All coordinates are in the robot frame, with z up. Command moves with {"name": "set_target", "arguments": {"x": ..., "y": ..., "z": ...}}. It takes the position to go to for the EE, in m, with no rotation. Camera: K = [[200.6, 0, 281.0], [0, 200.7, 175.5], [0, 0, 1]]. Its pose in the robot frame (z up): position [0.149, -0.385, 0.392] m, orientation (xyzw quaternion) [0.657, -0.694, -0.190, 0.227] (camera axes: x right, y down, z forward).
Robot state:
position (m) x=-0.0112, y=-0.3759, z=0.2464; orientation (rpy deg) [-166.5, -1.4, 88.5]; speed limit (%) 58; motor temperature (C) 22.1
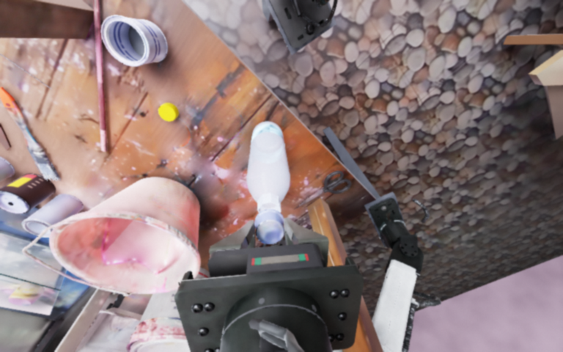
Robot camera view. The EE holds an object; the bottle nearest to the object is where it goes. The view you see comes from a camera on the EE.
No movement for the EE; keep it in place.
{"name": "set_target", "arguments": {"x": -0.0112, "y": -0.3759, "z": 0.2464}}
